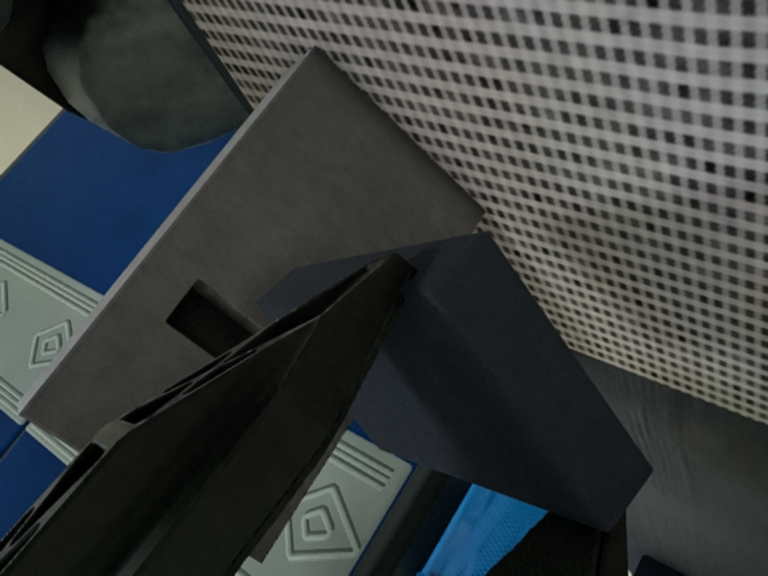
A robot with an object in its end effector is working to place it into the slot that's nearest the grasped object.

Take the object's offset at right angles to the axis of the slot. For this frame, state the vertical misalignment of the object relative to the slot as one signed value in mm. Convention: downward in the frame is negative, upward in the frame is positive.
+2 mm
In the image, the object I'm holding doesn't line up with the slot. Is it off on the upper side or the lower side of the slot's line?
upper
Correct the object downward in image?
Yes
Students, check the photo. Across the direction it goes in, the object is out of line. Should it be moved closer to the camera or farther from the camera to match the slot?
Closer
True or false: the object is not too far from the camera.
False
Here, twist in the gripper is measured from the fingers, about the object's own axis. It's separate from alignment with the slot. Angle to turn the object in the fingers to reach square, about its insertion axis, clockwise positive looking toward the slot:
-6°
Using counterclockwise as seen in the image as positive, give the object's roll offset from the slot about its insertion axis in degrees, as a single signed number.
-12
